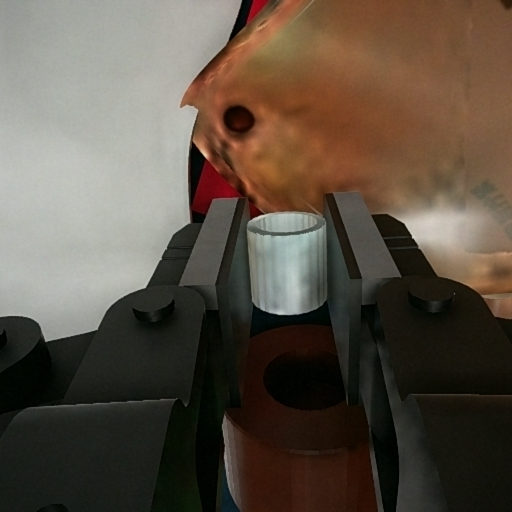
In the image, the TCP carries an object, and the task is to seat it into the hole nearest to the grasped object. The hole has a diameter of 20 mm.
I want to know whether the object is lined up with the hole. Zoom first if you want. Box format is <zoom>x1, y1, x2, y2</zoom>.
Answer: <zoom>160, 130, 450, 420</zoom>
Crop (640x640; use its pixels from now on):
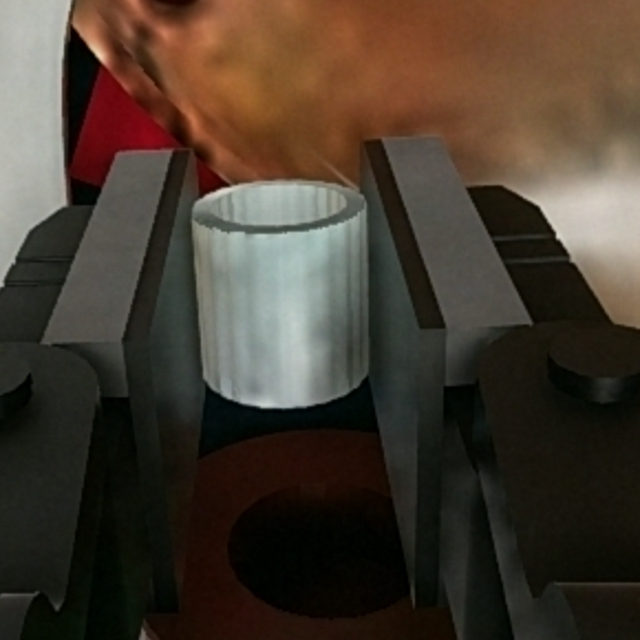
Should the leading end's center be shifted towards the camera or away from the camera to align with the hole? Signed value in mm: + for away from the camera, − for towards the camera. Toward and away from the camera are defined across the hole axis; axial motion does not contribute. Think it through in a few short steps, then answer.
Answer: Leading end at [285, 372], hole at [327, 544]
Gap along the axis ≈ 19.1 mm
Pushed straight in, it lands at [290, 532]
Its miss has a component of 12.3 px away from the camera
Scale that way ≈ 6.64 px/mm
Offset = 12.3 / 6.64 = 1.9 mm
=> -1.9
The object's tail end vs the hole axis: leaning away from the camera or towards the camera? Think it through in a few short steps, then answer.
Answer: If it were straight, the object would be seen about 58° from end-on
It's seen about 63° from end-on
Its tail end leans 63 - 58 = 5° away from the camera, so its leading end points towards the camera
=> Away
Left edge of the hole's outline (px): [227, 544]
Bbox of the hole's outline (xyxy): [227, 482, 429, 619]
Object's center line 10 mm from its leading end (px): [281, 272]
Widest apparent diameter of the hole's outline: 203 px
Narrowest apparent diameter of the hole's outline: 136 px
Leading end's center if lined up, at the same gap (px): [325, 382]
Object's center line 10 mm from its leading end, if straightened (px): [282, 276]
